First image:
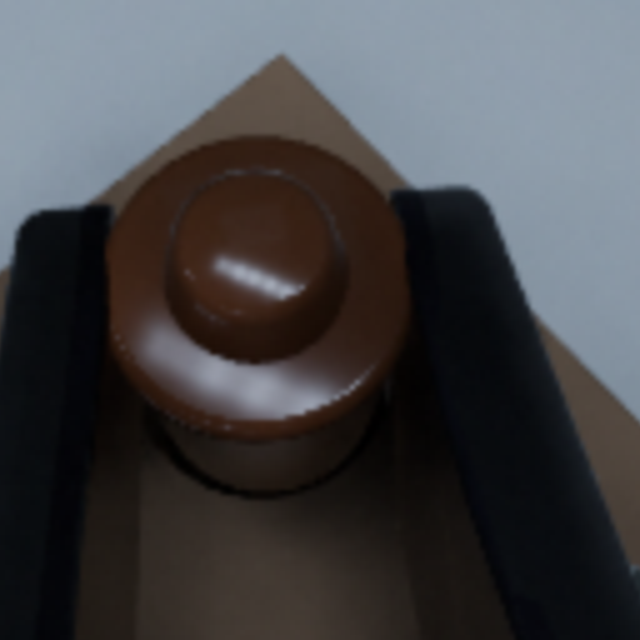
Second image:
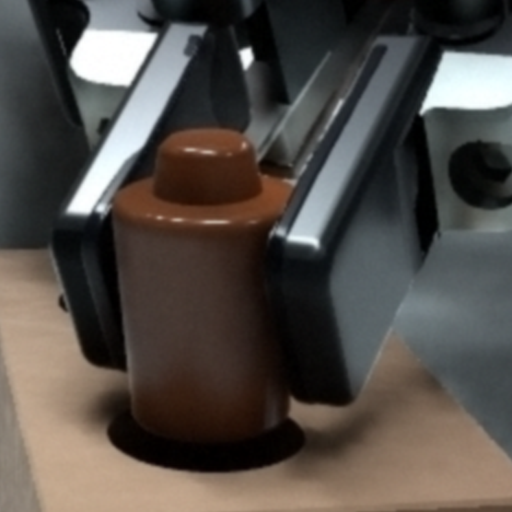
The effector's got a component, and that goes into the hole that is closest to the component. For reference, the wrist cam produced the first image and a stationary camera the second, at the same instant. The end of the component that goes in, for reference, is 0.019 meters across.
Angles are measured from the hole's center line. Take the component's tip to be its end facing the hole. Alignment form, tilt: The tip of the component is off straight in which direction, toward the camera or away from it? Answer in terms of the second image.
The tip is off straight by 2° away from the camera.
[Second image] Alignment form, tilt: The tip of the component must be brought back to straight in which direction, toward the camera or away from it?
The tip must be brought back 2° toward the camera.
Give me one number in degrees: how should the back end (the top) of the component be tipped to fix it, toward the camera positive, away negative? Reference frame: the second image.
-2°
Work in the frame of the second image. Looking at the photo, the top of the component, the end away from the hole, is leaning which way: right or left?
left
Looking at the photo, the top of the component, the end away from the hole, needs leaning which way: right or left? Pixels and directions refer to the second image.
right
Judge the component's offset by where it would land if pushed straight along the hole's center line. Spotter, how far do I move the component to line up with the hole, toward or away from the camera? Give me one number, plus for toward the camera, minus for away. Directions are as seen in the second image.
+1.9 mm
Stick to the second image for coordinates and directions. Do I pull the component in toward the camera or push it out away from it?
Pull it in toward the camera, 1.9 mm.
